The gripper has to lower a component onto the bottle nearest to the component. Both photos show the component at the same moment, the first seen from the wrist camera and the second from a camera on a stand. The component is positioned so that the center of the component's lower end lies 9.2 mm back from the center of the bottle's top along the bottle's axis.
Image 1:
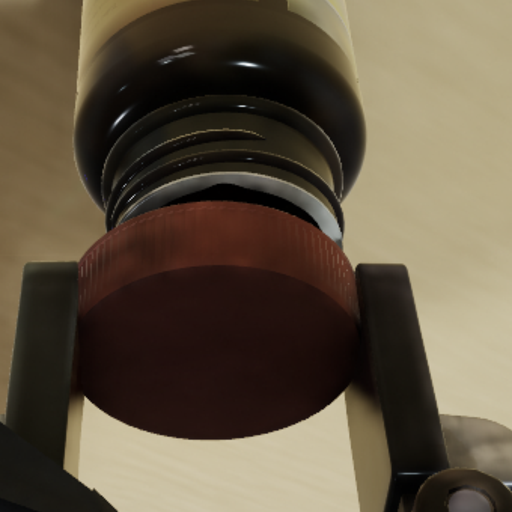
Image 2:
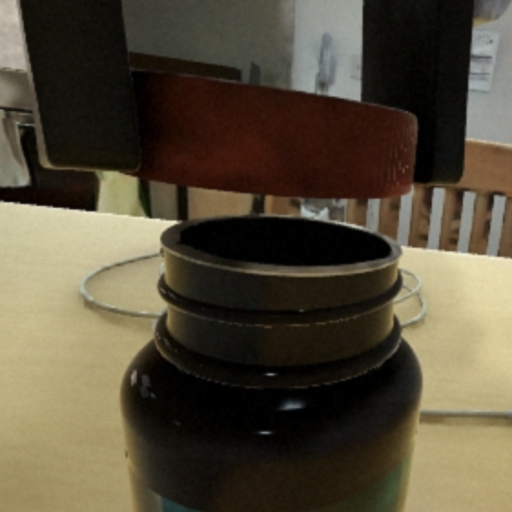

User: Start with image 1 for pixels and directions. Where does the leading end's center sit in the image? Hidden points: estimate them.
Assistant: (213, 301)
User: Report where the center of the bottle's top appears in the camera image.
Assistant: (226, 259)
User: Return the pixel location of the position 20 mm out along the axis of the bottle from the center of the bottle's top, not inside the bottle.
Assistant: (231, 368)
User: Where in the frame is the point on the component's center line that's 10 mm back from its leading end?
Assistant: (215, 357)
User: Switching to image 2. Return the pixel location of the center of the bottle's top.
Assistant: (290, 236)
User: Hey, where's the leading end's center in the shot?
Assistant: (274, 174)
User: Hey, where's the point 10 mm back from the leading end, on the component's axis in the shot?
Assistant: (274, 102)
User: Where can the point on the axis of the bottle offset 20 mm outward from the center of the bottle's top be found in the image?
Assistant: (294, 98)
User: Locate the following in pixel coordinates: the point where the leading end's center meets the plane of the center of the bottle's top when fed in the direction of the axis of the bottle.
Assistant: (273, 234)
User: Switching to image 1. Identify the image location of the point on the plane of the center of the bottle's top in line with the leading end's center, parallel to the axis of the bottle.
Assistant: (211, 253)
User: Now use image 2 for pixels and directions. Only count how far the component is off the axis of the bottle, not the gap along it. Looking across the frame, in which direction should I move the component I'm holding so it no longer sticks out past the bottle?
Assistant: To the right.
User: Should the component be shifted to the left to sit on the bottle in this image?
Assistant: No
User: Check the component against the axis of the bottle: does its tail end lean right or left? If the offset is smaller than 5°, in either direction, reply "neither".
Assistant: neither
